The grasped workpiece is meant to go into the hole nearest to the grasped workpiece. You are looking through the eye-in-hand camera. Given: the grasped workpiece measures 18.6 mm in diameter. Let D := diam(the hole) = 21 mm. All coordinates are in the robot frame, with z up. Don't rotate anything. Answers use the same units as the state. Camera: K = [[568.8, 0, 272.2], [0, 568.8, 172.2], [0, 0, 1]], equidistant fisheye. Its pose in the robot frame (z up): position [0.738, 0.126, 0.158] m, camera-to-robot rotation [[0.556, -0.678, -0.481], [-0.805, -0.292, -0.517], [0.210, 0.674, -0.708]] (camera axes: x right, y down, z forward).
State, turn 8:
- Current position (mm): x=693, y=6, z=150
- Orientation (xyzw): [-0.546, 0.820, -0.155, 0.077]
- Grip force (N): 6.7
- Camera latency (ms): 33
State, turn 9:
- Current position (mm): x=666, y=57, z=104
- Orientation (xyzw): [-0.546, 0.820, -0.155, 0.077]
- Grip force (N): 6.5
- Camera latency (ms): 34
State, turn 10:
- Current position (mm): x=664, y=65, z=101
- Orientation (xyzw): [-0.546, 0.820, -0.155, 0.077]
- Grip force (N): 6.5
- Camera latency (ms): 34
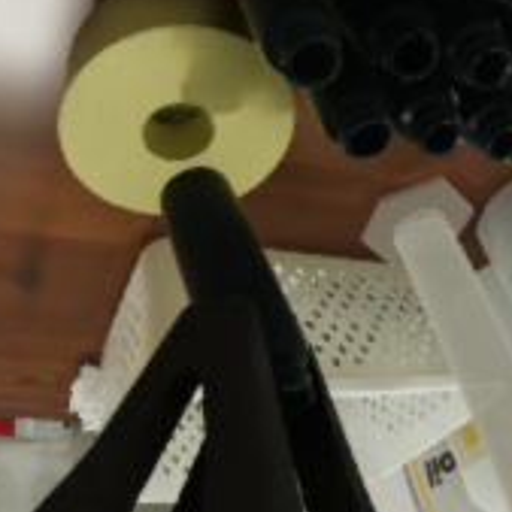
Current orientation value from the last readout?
[-0.546, 0.820, -0.155, 0.077]
